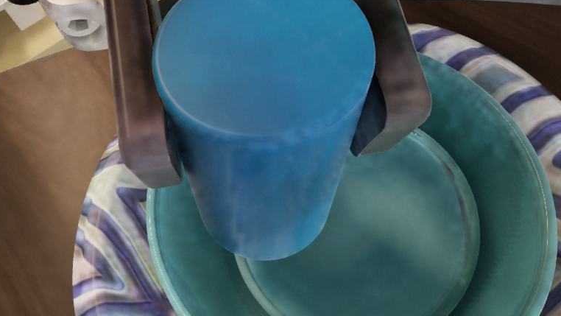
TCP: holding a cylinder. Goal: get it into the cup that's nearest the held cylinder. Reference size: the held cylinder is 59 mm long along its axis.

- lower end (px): (262, 197)
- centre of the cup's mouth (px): (326, 187)
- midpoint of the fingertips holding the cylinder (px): (273, 156)
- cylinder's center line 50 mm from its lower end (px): (259, 81)
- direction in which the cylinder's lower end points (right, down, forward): [0.14, 0.51, 0.85]
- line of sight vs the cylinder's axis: 20°
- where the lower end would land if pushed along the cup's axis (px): (263, 200)
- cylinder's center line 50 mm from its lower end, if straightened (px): (221, 74)
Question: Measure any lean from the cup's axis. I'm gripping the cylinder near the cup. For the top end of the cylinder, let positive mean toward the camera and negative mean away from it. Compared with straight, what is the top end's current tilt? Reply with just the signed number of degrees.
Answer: 3
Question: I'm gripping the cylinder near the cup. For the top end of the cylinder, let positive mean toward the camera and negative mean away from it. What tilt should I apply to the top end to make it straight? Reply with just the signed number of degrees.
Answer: -3
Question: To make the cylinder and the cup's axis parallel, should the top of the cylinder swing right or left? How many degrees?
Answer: left, 6°
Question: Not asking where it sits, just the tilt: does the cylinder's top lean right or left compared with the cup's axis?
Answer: right
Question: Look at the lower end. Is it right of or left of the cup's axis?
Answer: left
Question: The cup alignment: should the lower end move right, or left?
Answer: right
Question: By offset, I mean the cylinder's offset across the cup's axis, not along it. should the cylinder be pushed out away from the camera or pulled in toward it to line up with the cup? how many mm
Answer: pushed out away from the camera, 0.7 mm
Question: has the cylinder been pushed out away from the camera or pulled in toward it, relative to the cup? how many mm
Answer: pulled in toward the camera, 0.7 mm
